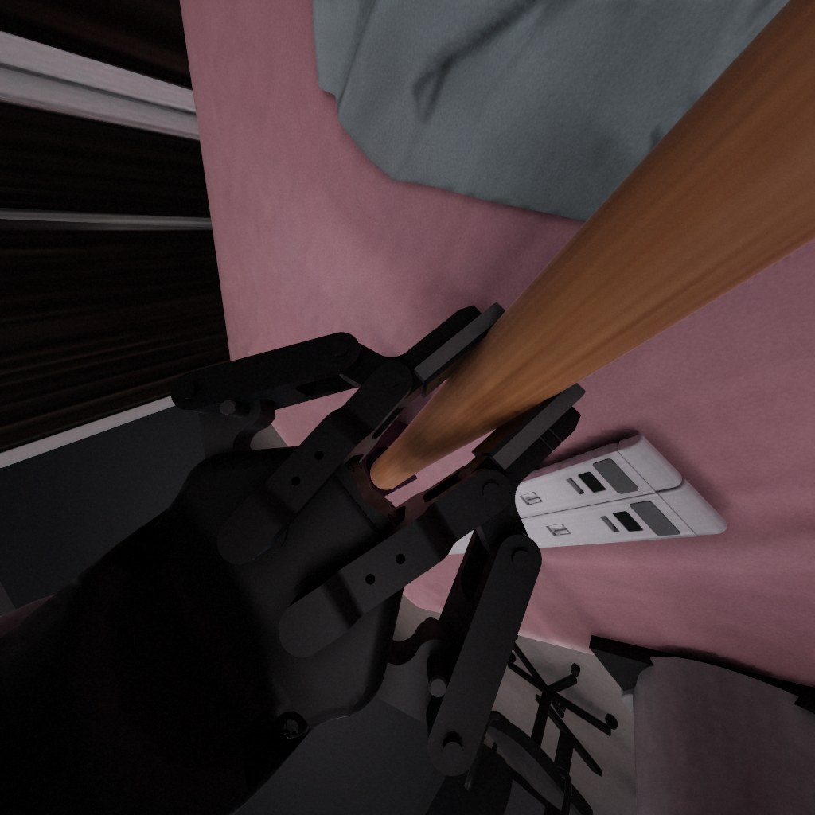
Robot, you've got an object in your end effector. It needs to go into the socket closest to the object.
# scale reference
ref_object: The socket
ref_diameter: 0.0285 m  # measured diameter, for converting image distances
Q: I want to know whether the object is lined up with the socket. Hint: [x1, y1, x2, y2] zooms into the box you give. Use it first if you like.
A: [340, 410, 440, 510]
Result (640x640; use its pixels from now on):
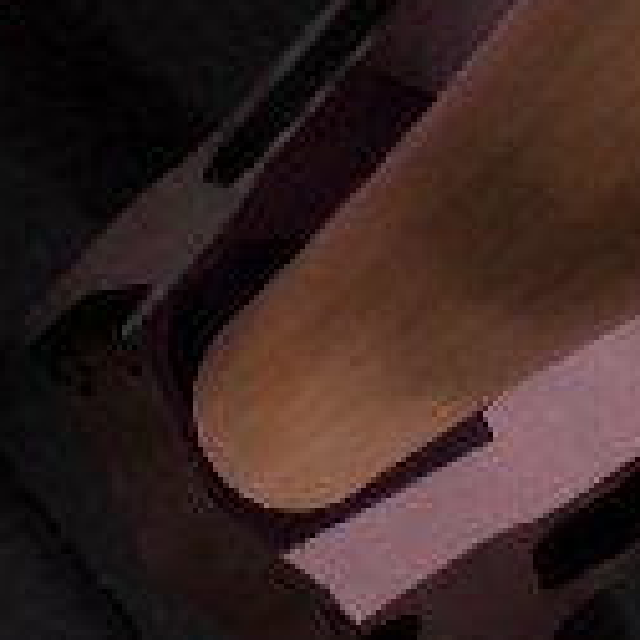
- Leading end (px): [291, 407]
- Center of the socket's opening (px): [272, 340]
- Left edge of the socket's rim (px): [167, 334]
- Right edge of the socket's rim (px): [374, 345]
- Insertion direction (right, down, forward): [-0.27, 0.38, 0.88]
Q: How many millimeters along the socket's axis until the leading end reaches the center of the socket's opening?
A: Hard to tell from nearly end-on: probably 0 to 20 mm. A side view would help.
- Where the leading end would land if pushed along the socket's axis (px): [284, 411]
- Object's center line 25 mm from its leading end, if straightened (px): [333, 375]
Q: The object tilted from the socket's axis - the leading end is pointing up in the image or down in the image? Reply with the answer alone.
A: Down
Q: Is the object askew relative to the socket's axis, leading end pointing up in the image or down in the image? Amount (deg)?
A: 5° down
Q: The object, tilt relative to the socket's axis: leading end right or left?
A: Left
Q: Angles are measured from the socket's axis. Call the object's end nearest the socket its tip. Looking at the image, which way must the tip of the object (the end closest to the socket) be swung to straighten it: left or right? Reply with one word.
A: right
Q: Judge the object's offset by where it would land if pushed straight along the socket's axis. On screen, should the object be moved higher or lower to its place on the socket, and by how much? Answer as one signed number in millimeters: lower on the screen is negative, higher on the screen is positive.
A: +9.4 mm
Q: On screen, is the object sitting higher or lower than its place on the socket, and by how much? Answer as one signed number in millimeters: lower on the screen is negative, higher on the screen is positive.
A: -9.4 mm
